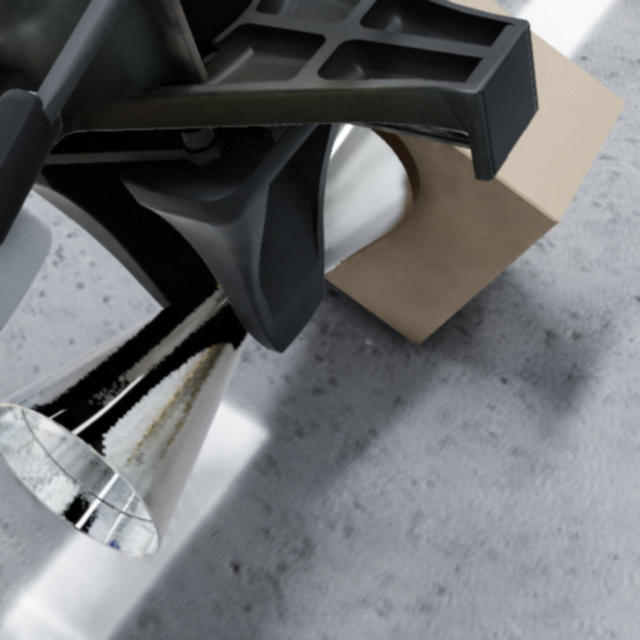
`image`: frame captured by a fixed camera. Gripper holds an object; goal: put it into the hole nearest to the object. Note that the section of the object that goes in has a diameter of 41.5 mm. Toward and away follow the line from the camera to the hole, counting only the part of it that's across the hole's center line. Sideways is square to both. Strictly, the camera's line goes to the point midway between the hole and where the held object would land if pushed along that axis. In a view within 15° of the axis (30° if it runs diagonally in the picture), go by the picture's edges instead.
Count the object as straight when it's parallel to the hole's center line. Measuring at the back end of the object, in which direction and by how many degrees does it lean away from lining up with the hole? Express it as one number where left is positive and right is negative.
+4°
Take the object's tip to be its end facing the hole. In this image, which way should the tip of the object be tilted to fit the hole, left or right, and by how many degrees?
Left, 4 degrees
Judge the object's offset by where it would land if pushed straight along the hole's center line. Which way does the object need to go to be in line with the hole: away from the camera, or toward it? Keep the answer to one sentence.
It needs to go toward the camera.
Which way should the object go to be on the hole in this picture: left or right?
left
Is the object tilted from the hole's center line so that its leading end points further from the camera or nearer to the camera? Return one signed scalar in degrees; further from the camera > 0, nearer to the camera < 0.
+2
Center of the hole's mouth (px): (347, 161)
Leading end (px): (345, 175)
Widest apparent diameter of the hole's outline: 161 px
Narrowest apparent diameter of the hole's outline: 101 px
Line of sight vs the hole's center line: 52°
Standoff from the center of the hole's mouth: 3 mm
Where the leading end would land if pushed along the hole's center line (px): (350, 168)
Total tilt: 5°
